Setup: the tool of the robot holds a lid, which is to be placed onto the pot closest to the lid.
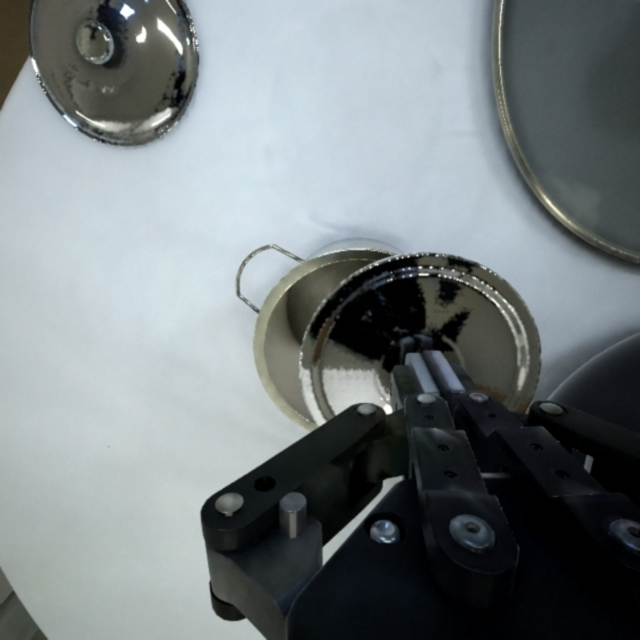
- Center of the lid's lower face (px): (417, 370)
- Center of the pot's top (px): (357, 354)
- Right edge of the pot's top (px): (467, 339)
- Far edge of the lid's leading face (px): (429, 468)
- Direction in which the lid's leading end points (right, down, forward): [0.04, -0.31, 0.95]
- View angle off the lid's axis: 27°
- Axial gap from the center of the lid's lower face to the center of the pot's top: 16 mm
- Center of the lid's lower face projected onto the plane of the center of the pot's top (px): (412, 355)
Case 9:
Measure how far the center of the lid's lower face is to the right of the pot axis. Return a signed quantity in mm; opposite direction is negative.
25
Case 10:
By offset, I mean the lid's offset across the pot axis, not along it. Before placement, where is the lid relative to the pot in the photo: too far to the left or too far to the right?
It's too far to the right.
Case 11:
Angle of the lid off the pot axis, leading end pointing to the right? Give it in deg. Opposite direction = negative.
-3
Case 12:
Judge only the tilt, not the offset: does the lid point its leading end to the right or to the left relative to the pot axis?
Left
